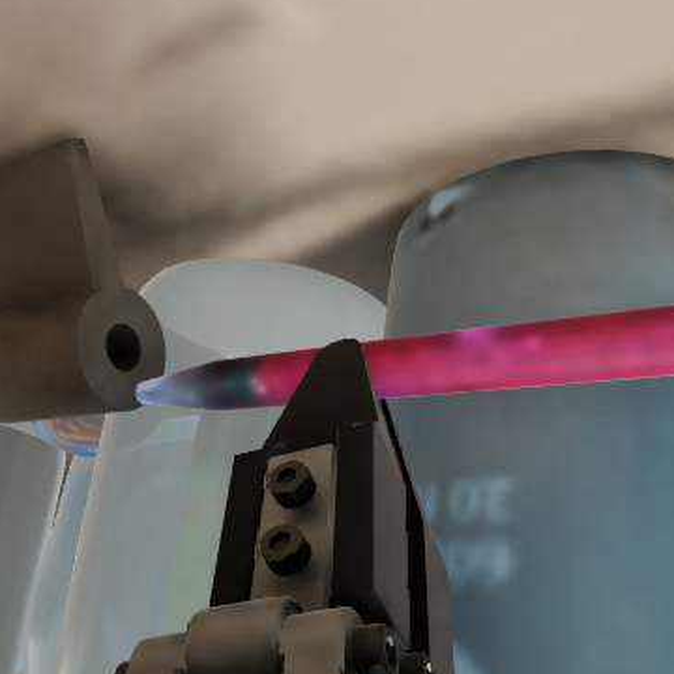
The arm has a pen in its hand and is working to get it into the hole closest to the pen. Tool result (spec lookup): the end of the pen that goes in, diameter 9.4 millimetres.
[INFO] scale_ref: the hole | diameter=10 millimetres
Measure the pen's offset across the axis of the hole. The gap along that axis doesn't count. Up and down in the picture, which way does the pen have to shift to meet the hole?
Up
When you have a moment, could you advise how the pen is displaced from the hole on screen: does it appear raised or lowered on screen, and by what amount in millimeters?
Lowered, 9.7 mm
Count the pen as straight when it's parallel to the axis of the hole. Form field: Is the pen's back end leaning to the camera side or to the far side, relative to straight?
The back end leans 5° to the far side.
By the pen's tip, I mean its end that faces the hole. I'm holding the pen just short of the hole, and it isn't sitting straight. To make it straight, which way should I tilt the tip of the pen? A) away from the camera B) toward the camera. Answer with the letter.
A
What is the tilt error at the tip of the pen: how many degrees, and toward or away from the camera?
5° toward the camera
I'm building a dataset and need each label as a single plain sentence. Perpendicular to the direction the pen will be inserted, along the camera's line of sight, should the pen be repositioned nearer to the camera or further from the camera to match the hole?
It should be repositioned further from the camera.
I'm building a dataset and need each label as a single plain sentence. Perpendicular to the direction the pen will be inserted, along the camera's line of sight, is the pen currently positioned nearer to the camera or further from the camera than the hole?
It is positioned nearer to the camera.
